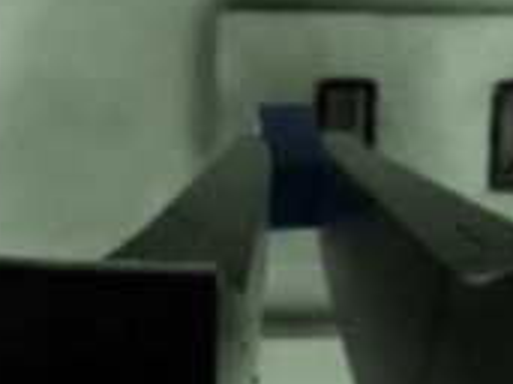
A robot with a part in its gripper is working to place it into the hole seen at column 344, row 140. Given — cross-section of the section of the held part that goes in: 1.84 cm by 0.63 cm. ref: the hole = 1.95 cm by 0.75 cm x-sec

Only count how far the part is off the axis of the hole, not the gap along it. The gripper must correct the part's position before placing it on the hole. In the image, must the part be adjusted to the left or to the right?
To the right
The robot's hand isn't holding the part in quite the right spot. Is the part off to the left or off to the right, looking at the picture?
It's off to the left.
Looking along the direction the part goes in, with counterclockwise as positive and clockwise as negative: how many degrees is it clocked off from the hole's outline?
2.8°
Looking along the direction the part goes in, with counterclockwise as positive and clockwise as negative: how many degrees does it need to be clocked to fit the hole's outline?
-2.8°
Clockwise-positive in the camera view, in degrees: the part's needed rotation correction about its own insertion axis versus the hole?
2.8°
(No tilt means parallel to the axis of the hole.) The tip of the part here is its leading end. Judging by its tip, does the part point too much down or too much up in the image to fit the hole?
up
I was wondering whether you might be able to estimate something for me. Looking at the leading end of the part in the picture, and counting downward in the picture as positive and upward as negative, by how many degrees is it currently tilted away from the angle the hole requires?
-6.3°
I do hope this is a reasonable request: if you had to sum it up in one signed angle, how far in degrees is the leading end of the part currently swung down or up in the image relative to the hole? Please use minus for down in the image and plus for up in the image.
+6.3°
